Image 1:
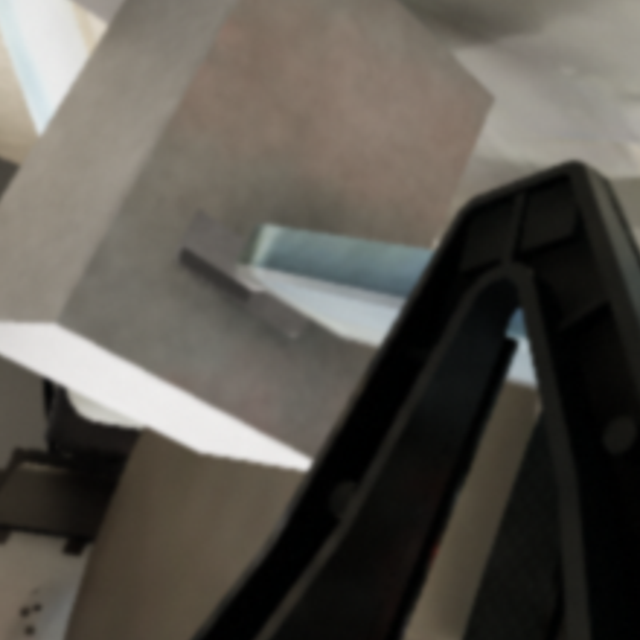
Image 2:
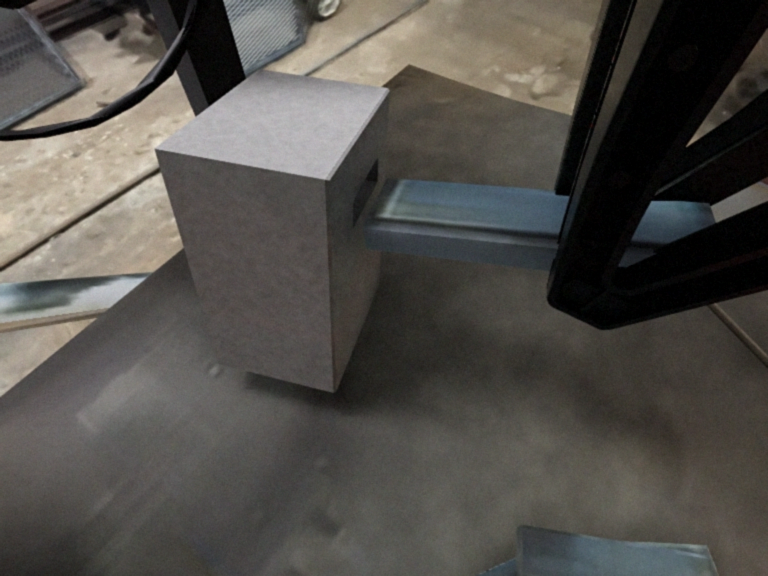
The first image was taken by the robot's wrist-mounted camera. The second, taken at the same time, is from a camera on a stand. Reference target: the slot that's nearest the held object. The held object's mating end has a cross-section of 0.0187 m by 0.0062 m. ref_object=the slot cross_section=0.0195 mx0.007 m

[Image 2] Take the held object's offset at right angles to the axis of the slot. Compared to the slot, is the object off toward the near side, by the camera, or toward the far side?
Toward the near side, 2.9 mm.
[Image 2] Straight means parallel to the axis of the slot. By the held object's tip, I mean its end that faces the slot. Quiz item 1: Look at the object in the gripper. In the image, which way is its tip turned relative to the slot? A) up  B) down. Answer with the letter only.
B
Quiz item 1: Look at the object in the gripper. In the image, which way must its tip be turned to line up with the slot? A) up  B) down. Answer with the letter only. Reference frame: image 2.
A
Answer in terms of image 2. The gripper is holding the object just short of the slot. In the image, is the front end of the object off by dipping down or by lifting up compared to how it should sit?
down
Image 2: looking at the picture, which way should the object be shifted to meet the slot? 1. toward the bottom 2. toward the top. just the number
2
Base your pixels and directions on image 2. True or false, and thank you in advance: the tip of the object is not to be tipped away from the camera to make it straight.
True
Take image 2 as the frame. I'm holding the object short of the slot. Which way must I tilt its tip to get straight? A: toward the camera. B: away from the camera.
A
